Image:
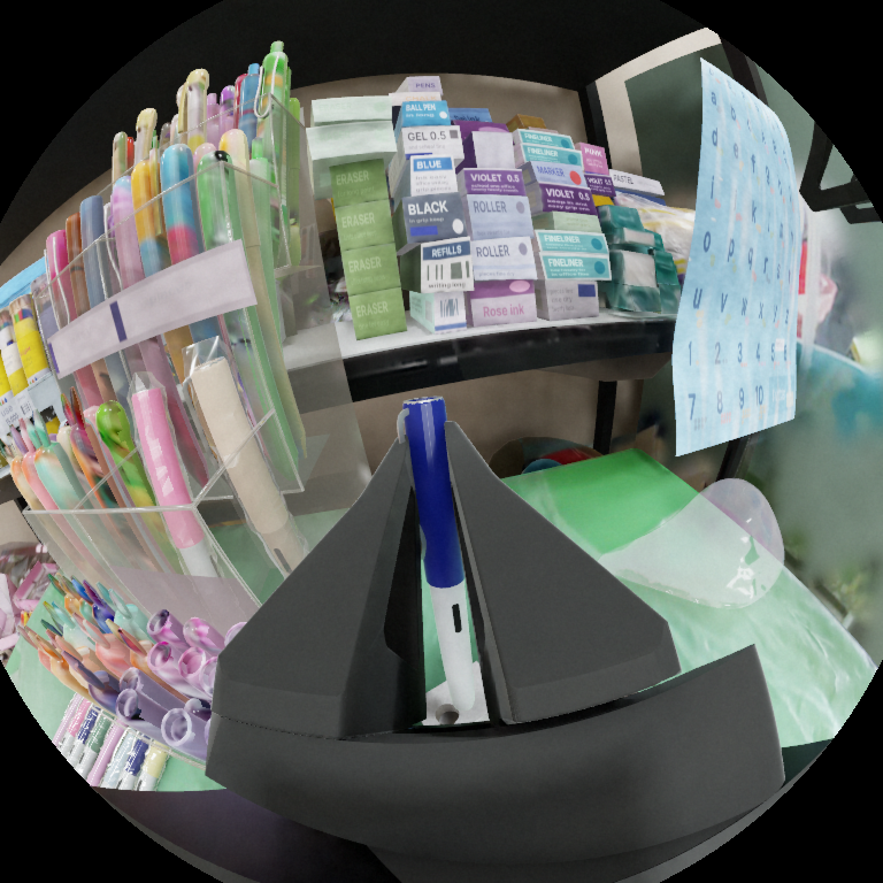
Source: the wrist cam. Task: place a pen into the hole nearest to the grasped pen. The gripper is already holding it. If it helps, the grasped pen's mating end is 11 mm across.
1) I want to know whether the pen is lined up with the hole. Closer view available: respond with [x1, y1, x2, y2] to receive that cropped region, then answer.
[420, 650, 540, 770]
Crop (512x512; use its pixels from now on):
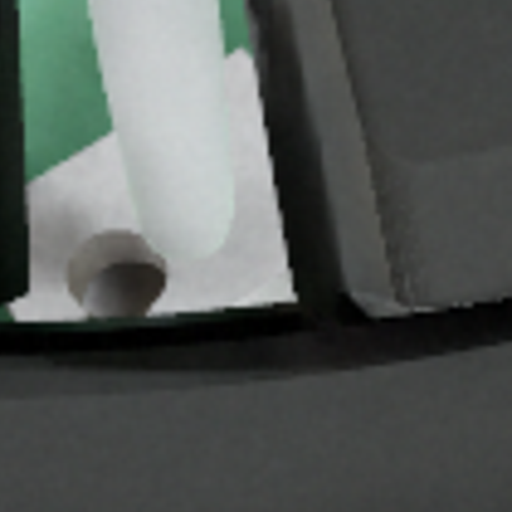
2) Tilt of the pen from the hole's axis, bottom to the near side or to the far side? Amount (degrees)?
15° to the near side
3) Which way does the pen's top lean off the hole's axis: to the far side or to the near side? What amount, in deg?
15° to the far side
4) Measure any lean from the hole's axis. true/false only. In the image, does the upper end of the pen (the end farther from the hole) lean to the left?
false
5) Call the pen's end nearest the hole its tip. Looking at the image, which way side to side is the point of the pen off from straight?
Left
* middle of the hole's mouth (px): (116, 273)
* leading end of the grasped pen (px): (187, 234)
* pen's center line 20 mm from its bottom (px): (173, 137)
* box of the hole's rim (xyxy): [66, 229, 167, 318]
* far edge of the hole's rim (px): (101, 231)
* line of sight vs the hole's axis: 16°
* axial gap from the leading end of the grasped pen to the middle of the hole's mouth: 16.9 mm
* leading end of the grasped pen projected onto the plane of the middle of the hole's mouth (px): (197, 269)
